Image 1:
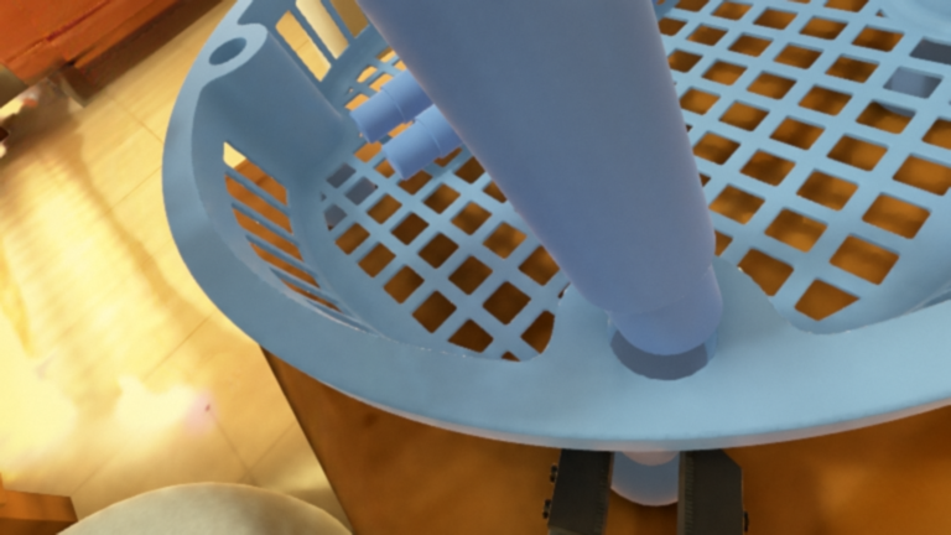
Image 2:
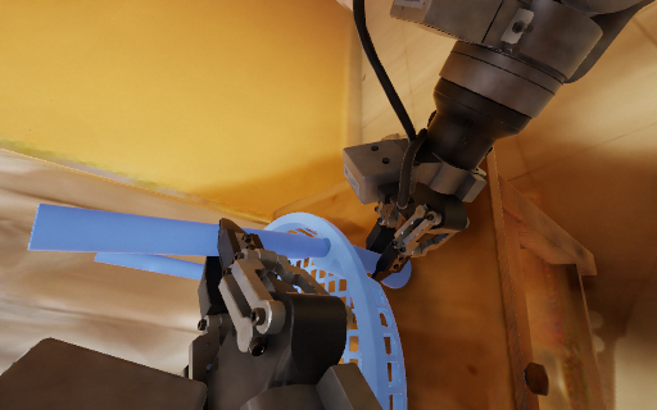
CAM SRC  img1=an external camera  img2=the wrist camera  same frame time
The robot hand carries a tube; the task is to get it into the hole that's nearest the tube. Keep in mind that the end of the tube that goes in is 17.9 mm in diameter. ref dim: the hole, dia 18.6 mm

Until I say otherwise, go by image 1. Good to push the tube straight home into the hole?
Not yet. Swing the tube's back end 16° right, pivoting on its leading end. Shift the tube 0.7 mm left and 2.6 mm towards the camera. Then slide it straight in.
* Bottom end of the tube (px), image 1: (667, 309)
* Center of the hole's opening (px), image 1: (660, 329)
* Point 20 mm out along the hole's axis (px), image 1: (667, 274)
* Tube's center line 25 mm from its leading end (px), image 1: (626, 231)
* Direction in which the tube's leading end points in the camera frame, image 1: [0.52, 0.51, 0.69]
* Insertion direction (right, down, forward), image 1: [0.27, 0.52, 0.81]
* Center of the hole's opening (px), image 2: (324, 247)
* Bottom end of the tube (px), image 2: (319, 247)
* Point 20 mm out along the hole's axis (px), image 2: (306, 241)
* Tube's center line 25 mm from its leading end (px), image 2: (299, 246)
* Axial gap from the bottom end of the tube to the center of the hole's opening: 3.3 mm
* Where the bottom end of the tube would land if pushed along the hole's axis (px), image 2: (322, 248)
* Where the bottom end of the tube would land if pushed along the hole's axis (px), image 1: (665, 317)

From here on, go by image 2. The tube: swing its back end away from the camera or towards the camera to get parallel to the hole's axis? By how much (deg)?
13° away

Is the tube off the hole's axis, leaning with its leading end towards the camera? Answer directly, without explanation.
No
